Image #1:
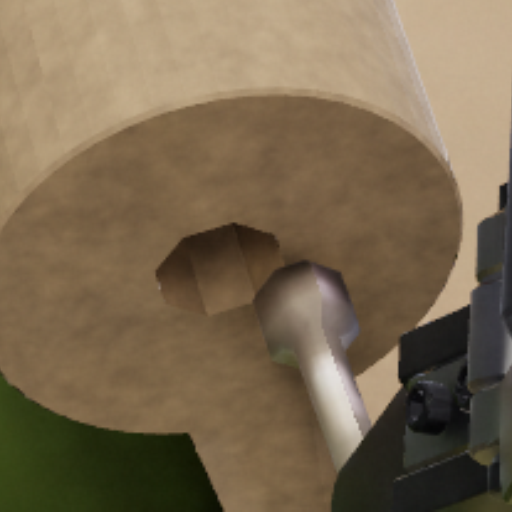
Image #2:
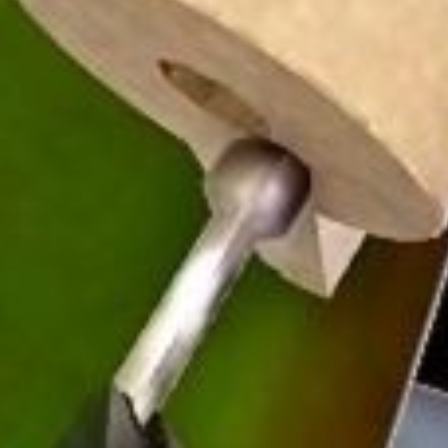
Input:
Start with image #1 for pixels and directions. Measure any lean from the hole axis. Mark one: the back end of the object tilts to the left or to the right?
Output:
right
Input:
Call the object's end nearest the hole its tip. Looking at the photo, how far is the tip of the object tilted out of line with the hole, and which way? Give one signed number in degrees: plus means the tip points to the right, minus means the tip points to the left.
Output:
-1.9°
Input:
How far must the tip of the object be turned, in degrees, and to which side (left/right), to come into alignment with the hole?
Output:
1.9 degrees, right
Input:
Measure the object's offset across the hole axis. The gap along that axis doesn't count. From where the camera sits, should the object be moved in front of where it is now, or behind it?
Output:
in front
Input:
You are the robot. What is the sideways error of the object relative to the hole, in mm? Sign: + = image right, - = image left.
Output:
+7.5 mm
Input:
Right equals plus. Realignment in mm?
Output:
-7.5 mm
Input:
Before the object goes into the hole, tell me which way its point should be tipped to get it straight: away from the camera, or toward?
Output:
Toward
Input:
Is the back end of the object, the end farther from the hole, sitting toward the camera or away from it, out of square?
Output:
Toward the camera
